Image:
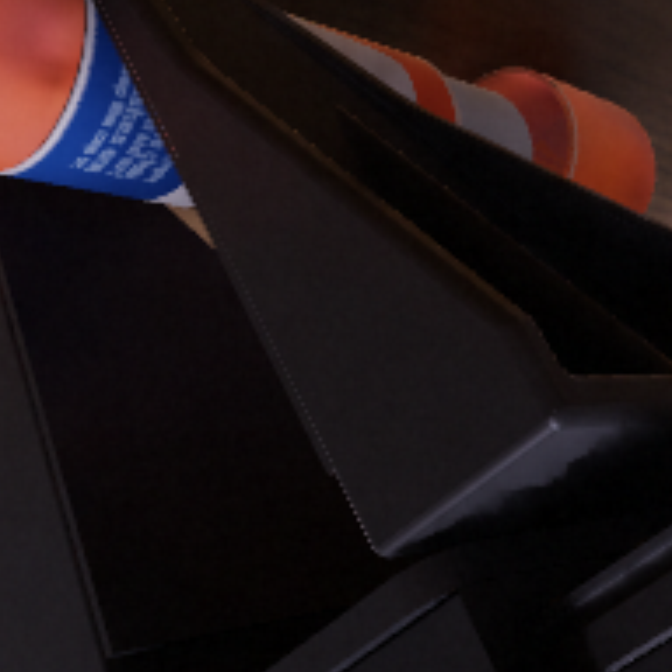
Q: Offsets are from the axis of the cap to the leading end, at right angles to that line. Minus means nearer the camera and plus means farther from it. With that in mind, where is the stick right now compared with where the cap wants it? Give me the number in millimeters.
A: -2.8 mm
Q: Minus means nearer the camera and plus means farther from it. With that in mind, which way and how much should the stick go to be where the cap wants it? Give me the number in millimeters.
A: +2.8 mm
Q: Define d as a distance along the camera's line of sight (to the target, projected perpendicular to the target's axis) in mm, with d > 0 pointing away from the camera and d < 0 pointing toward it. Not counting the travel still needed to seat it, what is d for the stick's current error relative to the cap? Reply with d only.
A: -2.8
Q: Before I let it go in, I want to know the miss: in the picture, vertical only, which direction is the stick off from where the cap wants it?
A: Down
